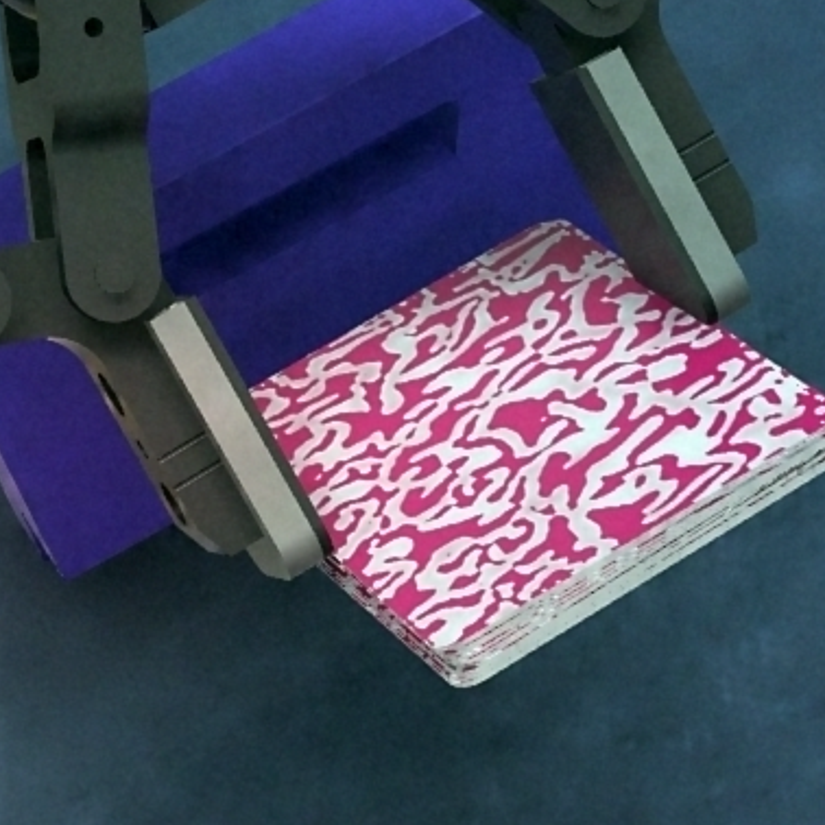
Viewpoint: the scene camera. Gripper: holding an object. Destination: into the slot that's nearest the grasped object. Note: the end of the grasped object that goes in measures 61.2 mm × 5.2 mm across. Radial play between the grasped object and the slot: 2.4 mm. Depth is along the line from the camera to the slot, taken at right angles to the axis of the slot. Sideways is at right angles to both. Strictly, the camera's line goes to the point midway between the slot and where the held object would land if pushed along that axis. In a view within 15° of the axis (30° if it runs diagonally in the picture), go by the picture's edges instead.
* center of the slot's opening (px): (269, 226)
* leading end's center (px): (371, 334)
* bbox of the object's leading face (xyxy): [192, 218, 546, 452]
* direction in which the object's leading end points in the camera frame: [-0.34, -0.31, 0.89]
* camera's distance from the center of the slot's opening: 61.4 cm
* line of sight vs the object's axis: 29°
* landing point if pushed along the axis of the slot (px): (264, 200)
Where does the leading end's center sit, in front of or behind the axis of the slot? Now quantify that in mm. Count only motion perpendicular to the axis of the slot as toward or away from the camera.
in front, 4 mm
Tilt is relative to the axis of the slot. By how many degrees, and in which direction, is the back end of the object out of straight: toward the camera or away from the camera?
9°, toward the camera
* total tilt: 12°
